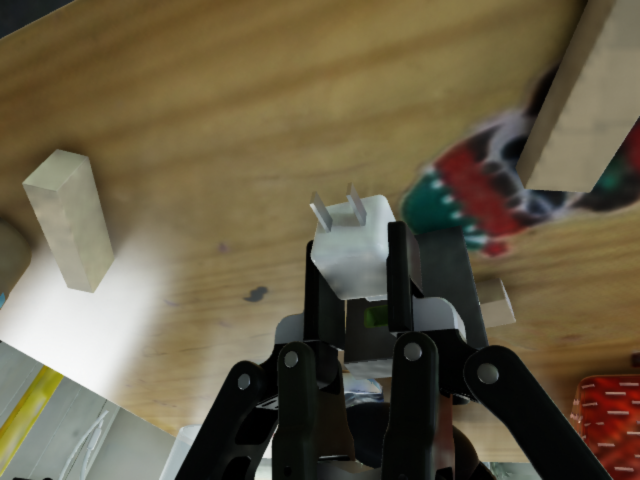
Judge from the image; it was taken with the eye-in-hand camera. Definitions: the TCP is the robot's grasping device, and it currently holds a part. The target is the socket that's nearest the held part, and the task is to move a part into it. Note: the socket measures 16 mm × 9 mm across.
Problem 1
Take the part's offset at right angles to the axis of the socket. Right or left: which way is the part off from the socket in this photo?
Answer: It's off to the right.

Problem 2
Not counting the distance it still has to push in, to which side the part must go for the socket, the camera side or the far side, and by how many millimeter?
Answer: To the camera side, 2.8 mm.

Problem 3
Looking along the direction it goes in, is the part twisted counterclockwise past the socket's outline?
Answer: No.
